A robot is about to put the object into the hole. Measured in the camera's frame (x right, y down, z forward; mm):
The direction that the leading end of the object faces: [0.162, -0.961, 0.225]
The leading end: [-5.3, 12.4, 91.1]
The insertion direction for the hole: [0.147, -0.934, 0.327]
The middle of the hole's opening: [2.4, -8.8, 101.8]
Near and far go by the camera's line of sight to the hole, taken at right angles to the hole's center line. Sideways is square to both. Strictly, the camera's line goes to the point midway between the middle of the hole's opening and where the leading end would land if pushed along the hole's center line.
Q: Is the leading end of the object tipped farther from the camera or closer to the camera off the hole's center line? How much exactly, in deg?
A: 6° closer

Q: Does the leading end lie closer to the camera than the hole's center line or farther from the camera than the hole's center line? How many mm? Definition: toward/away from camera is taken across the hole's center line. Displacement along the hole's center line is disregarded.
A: 3 mm closer

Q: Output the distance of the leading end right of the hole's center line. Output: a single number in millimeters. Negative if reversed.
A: -4

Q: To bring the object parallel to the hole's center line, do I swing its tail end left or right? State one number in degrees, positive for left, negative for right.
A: -1
